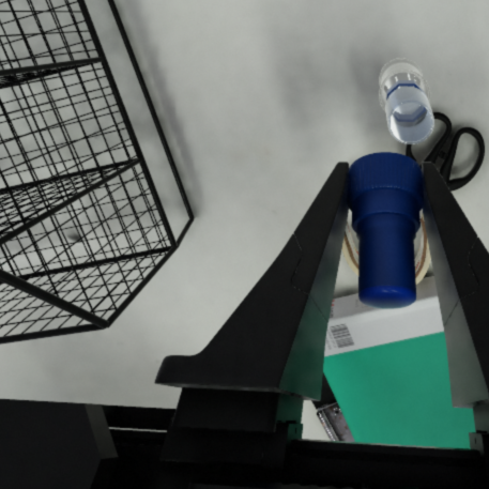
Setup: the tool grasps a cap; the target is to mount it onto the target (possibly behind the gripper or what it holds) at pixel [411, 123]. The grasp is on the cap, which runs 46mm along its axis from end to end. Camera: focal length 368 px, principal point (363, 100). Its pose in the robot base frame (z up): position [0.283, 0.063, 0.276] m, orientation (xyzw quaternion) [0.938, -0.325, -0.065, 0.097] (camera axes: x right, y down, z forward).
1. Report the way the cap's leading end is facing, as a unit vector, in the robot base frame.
[0.32, 0.44, -0.84]
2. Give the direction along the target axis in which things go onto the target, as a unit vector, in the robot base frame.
[0.00, 0.00, -1.00]
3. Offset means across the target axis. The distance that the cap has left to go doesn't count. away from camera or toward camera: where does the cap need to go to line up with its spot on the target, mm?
toward camera, 11.2 mm
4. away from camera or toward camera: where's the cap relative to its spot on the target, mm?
away from camera, 11.2 mm
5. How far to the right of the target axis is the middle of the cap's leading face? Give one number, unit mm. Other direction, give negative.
-12.8
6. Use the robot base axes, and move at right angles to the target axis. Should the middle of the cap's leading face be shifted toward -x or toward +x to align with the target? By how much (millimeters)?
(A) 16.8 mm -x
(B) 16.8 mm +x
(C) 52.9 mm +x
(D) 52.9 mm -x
B
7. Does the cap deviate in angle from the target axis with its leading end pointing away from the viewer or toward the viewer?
Toward
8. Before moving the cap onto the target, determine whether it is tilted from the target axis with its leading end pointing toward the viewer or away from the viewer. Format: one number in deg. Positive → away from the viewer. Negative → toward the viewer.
-33
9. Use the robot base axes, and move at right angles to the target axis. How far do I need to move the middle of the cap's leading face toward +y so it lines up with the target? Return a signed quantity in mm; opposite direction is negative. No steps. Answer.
+2.8
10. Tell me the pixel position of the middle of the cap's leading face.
(384, 172)
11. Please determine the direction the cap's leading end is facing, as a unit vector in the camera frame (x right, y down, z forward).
[0.02, -0.72, 0.69]
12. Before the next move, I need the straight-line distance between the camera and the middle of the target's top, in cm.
16.4 cm
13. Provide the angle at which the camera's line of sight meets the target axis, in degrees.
17°
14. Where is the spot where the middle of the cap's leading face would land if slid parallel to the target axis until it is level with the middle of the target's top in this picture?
(384, 149)
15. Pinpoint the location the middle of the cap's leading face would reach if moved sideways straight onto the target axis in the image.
(415, 142)
